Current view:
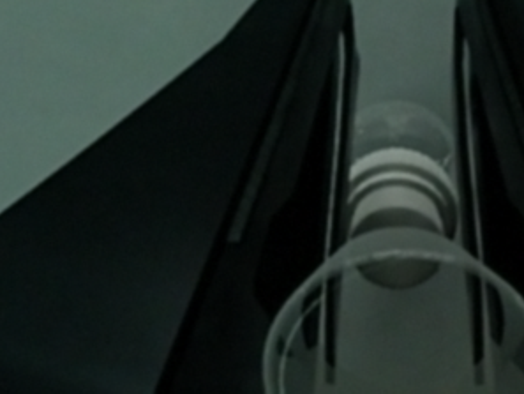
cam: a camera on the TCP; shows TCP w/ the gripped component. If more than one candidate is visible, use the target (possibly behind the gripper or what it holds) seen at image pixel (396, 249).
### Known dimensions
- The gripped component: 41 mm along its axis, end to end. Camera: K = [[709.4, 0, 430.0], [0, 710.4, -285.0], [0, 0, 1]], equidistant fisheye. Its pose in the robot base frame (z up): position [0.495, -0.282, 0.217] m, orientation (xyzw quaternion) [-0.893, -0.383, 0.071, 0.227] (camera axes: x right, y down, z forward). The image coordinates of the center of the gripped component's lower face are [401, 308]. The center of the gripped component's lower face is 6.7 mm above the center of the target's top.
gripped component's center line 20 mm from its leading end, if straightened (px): [403, 366]
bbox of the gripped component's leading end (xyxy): [310, 227, 492, 386]
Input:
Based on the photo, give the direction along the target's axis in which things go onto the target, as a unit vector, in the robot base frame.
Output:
[0.00, 0.00, -1.00]
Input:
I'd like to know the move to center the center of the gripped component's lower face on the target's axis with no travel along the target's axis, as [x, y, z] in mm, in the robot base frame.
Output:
[-5.5, 4.5, 0.0]
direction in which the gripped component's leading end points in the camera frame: [-0.05, 0.63, 0.78]
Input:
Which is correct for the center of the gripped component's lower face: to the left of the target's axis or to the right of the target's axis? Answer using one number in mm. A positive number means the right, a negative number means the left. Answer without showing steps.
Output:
+1
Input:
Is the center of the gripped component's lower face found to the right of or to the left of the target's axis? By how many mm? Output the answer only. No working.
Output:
1 mm right
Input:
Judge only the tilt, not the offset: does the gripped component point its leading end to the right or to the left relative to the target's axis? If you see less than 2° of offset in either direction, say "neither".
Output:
neither
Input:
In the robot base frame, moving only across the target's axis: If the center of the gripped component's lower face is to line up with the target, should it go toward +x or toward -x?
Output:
-x
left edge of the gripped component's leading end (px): [310, 306]
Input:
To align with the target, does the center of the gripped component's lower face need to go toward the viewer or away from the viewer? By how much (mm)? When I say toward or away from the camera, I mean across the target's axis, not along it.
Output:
7 mm toward
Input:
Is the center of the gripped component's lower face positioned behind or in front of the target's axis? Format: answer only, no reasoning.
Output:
behind
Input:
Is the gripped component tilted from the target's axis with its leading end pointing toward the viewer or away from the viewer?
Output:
away
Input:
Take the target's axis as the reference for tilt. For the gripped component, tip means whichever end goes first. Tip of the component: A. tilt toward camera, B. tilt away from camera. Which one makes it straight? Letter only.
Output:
A
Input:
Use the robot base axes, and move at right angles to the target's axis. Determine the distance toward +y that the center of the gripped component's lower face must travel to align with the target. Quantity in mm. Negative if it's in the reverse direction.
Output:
+5
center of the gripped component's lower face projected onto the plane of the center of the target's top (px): [401, 293]
